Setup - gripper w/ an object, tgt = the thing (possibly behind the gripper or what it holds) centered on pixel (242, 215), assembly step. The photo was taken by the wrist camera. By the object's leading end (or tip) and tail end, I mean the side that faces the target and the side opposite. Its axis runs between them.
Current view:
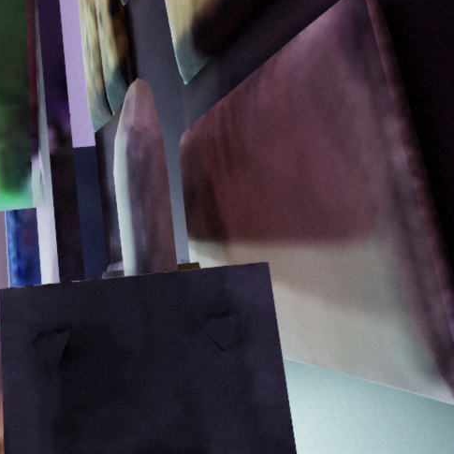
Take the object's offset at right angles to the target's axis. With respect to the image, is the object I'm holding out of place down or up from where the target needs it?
up

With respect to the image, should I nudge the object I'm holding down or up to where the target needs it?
down

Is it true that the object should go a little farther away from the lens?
No

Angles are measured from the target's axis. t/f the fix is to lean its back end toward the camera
true

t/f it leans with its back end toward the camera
false
